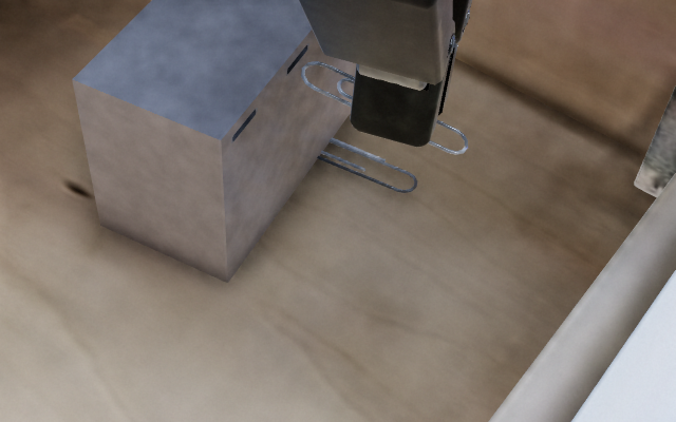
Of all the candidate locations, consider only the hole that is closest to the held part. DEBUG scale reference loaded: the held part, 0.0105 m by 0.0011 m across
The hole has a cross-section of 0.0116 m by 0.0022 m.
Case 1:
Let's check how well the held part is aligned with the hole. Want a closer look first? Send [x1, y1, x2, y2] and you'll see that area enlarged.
[240, 0, 360, 120]
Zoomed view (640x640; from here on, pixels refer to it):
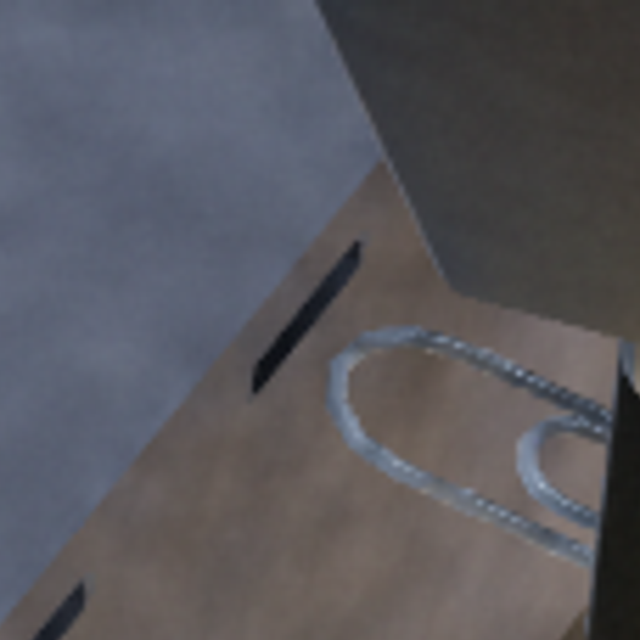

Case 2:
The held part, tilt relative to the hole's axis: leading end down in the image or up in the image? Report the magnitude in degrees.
Up, 4.3°
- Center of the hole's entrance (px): (307, 315)
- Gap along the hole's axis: 1 mm
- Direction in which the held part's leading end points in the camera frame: [-0.91, -0.42, -0.03]
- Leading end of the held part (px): (330, 362)
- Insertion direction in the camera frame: [-0.89, -0.37, 0.25]

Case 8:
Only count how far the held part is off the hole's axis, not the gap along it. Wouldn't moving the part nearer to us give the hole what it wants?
Yes
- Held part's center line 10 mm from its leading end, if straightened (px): (508, 430)

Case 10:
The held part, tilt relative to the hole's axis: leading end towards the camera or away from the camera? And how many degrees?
Towards, 16.0°

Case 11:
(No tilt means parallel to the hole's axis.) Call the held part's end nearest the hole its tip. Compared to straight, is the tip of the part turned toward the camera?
Yes
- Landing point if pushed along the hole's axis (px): (303, 352)
